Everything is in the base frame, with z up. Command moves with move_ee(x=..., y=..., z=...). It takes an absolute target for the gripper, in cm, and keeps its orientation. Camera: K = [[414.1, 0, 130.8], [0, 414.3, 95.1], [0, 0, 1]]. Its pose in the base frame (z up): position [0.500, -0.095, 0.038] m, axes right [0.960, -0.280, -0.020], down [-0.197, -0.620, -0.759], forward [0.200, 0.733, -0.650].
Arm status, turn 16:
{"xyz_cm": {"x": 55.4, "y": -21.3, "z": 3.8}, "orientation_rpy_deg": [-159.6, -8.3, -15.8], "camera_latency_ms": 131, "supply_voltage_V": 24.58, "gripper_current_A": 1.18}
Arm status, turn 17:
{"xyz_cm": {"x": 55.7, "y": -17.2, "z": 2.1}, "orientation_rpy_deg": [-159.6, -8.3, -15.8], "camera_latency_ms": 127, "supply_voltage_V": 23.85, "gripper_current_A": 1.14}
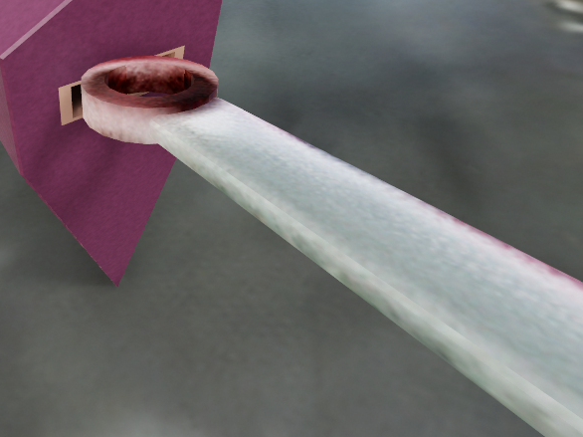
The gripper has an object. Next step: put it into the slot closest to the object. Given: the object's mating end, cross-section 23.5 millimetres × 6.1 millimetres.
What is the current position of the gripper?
{"x": 55.7, "y": -17.2, "z": 2.1}

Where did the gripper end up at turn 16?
{"x": 55.4, "y": -21.3, "z": 3.8}

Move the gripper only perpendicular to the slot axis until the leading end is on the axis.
move_ee(x=56.0, y=-17.1, z=1.6)
